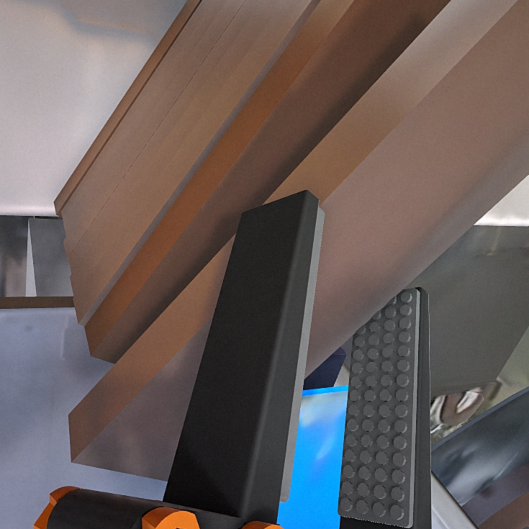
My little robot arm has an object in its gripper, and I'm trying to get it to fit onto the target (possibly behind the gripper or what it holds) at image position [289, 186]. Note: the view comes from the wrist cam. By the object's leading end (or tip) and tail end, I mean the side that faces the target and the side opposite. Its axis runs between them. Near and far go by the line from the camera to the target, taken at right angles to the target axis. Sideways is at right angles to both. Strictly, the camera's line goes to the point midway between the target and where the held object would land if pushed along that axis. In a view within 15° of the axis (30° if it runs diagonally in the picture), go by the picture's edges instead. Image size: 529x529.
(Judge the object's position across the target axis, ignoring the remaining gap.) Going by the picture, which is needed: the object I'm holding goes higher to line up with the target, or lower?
higher

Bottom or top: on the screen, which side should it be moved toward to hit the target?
top

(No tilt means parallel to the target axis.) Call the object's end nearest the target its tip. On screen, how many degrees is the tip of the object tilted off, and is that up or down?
6°, up

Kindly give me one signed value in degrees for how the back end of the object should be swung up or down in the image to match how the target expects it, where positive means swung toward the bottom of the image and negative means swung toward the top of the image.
-6°

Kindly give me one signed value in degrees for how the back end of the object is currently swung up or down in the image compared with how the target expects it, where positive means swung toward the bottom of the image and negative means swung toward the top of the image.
+6°

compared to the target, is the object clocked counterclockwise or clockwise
clockwise

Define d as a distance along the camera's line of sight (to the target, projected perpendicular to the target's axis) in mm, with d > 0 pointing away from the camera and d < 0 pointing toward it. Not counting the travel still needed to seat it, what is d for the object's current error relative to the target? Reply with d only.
-1.5

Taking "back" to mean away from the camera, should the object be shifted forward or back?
back

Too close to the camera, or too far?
Too close.
